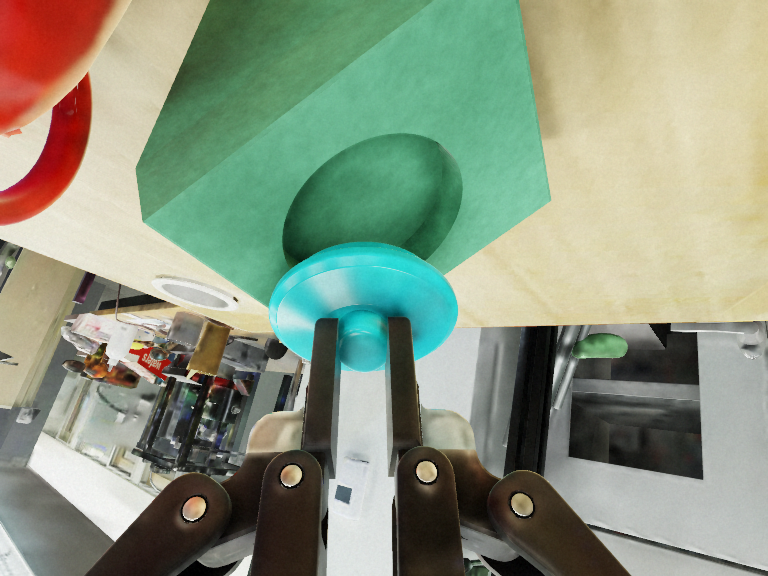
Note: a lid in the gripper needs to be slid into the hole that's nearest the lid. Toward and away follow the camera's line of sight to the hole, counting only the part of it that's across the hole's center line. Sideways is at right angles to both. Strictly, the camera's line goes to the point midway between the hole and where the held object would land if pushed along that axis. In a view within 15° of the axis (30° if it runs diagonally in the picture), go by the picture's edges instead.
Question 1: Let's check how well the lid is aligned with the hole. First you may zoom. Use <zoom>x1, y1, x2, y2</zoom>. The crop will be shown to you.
<zoom>200, 0, 650, 450</zoom>
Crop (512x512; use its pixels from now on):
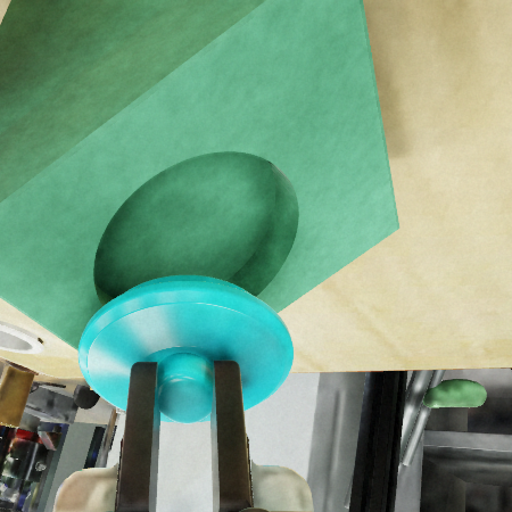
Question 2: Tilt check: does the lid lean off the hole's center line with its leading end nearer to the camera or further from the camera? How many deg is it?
10° further
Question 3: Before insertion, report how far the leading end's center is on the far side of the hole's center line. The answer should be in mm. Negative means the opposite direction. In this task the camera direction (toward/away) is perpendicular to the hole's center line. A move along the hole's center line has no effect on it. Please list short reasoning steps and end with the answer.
Leading end at (187, 337), hole at (202, 256)
Gap along the axis ≈ 10.1 mm
Pushed straight in, it lands at (174, 313)
Its miss has a component of 33.6 px further from the camera
Scale that way ≈ 2.42 px/mm
Offset = 33.6 / 2.42 = 13.9 mm
Final answer: +13.9
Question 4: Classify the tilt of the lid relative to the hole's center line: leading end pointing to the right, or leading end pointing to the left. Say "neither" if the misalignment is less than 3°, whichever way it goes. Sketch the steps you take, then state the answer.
Leading end at (187, 337)
20 mm back along its center line: (186, 396)
If it were straight, that would be at (217, 391)
The difference has a component of 29.0 px to the left
At about 3.92 px/mm, that's 29.0 / 3.92 = 7.4 mm
Its tail end leans asin(7.4 / 20) = 22° that way, so its leading end points to the right
Final answer: Right
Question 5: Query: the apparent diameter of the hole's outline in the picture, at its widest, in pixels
225
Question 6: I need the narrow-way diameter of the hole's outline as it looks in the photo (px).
158
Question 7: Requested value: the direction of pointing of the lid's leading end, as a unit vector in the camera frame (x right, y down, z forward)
[-0.01, -0.74, 0.68]
